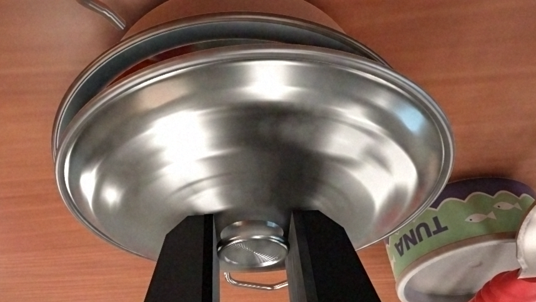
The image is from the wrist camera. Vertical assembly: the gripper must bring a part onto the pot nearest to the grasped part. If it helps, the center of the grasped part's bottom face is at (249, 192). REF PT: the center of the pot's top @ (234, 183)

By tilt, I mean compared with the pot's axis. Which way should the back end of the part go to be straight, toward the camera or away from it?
Toward the camera, by 7°.

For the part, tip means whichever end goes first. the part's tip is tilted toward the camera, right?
yes

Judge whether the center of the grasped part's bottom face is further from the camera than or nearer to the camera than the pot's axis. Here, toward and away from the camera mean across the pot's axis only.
Nearer

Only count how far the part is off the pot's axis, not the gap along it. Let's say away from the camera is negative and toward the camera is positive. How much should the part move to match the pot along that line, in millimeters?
-5 mm

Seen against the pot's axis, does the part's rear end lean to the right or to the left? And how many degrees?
1° right

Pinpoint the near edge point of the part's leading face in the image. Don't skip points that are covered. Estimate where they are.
(249, 38)

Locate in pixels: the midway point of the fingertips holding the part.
(251, 234)

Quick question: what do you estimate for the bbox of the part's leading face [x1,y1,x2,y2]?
[59, 38, 447, 263]

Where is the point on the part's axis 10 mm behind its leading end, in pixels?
(251, 226)

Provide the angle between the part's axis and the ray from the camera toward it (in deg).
58

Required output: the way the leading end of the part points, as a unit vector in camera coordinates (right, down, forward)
[-0.01, -0.83, 0.56]

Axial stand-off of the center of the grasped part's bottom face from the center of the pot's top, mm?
8 mm

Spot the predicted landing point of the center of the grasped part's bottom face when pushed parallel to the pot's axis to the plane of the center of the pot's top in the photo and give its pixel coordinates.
(248, 169)

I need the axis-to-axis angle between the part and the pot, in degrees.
7
